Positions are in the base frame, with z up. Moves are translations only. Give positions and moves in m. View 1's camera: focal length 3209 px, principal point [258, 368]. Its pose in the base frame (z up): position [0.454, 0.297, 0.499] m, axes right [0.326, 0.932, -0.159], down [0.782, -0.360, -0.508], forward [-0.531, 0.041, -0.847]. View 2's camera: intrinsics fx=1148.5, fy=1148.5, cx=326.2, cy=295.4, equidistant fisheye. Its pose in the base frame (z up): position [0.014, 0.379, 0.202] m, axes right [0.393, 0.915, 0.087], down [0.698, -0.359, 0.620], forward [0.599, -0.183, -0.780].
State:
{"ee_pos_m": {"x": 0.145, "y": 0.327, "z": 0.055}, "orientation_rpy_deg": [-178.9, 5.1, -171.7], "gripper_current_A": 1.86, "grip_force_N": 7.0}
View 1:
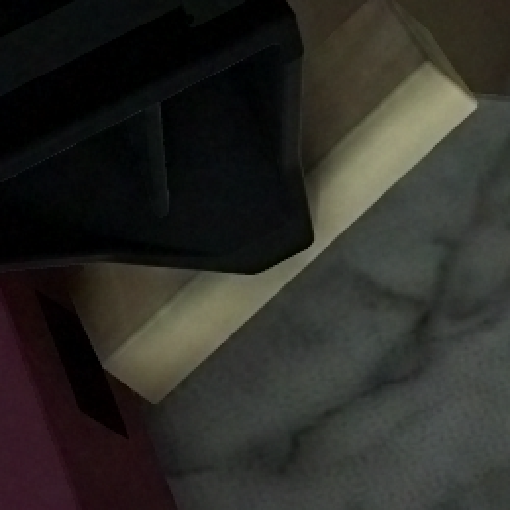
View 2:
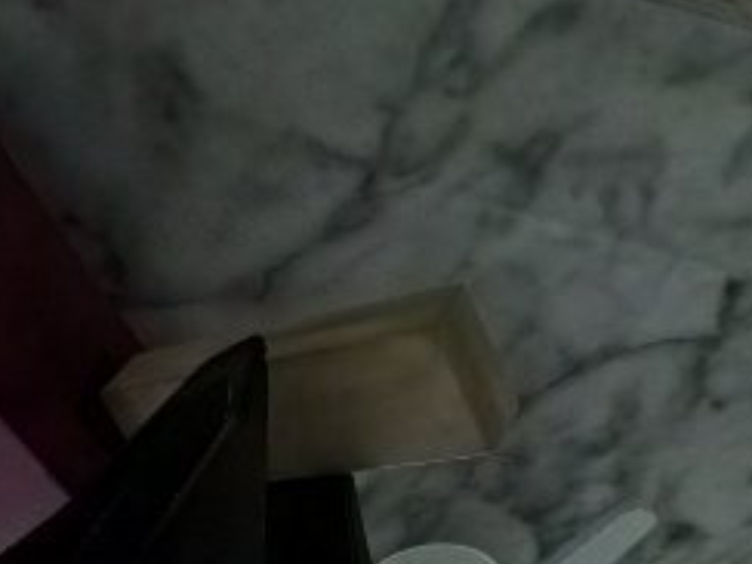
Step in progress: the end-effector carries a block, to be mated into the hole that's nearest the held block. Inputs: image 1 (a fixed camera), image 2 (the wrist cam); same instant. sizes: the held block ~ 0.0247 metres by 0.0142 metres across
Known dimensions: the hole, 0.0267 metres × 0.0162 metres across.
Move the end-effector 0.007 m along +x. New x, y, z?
{"x": 0.152, "y": 0.327, "z": 0.055}

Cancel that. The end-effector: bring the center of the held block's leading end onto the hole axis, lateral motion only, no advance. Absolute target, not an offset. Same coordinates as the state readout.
{"x": 0.145, "y": 0.327, "z": 0.055}
